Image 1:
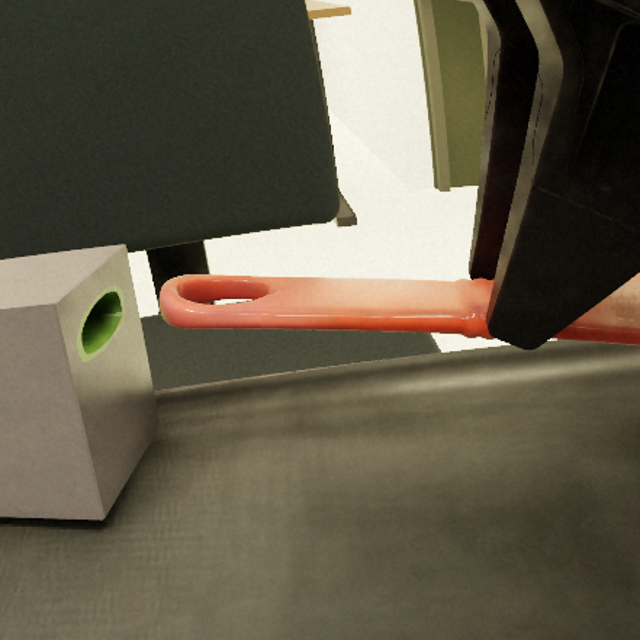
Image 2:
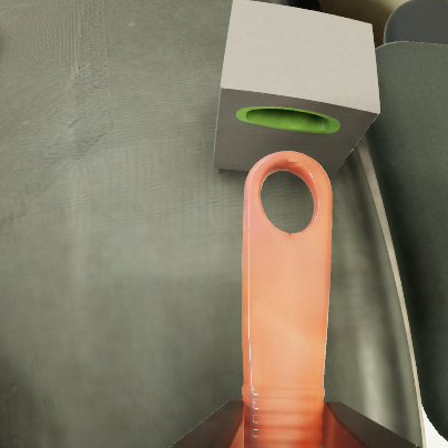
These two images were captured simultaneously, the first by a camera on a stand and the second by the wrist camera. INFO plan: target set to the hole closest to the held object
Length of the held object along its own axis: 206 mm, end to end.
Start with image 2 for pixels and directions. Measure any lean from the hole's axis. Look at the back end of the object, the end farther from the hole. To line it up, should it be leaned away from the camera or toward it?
Toward it

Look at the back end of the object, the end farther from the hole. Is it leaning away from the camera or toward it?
Away

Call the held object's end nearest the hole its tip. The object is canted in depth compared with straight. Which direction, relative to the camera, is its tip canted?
Toward the camera

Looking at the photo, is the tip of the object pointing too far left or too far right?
It's pointing too far left.

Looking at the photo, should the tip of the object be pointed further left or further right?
It should be pointed further right.

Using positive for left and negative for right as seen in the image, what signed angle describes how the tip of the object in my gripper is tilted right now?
3.3°

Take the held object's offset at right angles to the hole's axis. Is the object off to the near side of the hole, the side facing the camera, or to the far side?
near
